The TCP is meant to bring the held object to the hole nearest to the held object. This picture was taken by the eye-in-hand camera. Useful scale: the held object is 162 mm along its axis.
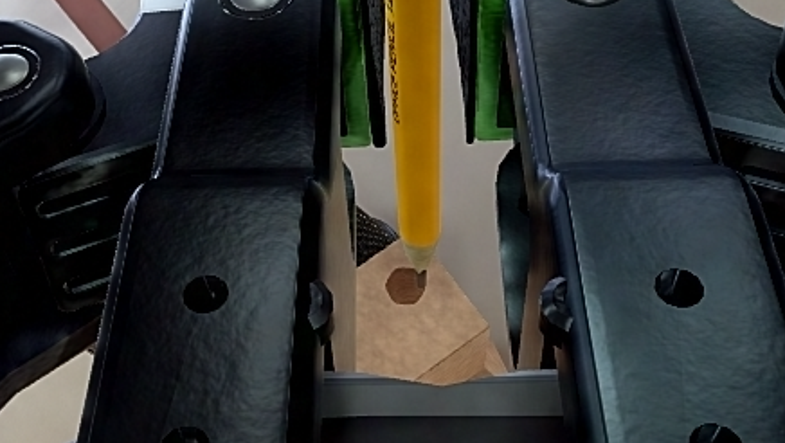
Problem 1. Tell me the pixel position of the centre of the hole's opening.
(405, 285)

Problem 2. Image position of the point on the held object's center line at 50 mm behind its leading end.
(418, 164)

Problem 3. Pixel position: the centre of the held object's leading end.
(421, 286)

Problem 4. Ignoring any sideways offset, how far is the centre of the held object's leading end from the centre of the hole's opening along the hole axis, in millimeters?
Hard to tell from nearly end-on: about 0 to 14 mm. A side view would help.

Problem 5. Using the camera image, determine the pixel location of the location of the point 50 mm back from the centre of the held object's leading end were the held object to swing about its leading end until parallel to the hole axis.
(414, 208)

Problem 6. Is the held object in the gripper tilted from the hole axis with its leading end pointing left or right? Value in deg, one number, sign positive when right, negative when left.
-1

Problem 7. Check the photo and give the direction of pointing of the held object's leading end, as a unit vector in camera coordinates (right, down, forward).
[0.10, 0.54, 0.83]

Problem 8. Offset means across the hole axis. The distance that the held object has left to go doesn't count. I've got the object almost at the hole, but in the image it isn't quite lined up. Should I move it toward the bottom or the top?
top

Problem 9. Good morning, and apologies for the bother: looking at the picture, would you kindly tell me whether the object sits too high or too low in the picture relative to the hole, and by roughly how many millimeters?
Too low, by 1.7 mm

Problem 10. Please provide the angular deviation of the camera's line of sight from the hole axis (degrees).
15 degrees

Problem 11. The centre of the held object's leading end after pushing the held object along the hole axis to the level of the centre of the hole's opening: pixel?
(422, 293)

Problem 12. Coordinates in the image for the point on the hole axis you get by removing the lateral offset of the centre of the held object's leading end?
(404, 279)

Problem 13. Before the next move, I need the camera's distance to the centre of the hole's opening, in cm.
23.9 cm

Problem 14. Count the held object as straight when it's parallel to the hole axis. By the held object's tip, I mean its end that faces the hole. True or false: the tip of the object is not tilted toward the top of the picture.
True
